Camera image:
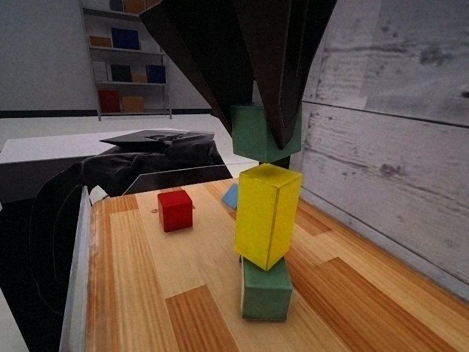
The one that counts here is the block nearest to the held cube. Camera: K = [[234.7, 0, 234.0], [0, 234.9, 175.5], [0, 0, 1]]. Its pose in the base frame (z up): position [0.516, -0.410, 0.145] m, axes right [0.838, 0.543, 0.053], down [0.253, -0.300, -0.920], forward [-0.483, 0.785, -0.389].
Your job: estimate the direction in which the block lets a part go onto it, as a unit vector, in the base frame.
[0.00, 0.00, -1.00]
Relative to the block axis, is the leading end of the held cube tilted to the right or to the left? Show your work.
Leading end at (266, 153)
20 mm back along its center line: (265, 119)
If it were straight, that would be at (270, 119)
The difference has a component of 4.7 px to the left
At about 1.77 px/mm, that's 4.7 / 1.77 = 2.7 mm
Its tail end leans asin(2.7 / 20) = 8° that way, so its leading end points to the right
So: right
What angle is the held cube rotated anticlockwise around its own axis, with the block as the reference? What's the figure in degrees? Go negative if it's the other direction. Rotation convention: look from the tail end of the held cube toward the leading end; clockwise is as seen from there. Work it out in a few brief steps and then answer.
Across its leading end, its midline runs from (250, 149) to (285, 157)
Matched to the block, that would run from (247, 150) to (288, 156)
So it's rolled about 10° clockwise
So: -10
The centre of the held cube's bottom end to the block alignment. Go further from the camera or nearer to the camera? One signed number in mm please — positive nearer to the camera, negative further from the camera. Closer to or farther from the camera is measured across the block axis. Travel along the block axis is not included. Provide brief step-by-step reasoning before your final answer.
Leading end at (266, 153), block at (271, 172)
Gap along the axis ≈ 11.8 mm
Pushed straight on, it lands at (264, 171)
Its miss has a component of 0.6 px further from the camera
Scale that way ≈ 0.59 px/mm
Offset = 0.6 / 0.59 = 1.0 mm
So: 1.0
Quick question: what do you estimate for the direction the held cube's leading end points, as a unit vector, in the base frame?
[0.12, 0.06, -0.99]
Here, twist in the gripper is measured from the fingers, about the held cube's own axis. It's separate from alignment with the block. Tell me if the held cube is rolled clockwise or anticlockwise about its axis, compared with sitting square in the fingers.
clockwise
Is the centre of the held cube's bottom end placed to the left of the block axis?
yes
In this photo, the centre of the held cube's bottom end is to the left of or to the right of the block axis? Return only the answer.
left
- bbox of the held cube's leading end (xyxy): [232, 144, 301, 164]
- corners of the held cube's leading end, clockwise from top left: (232, 154), (266, 144), (301, 151), (267, 164)
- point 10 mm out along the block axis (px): (273, 157)
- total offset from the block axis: 4.4 mm
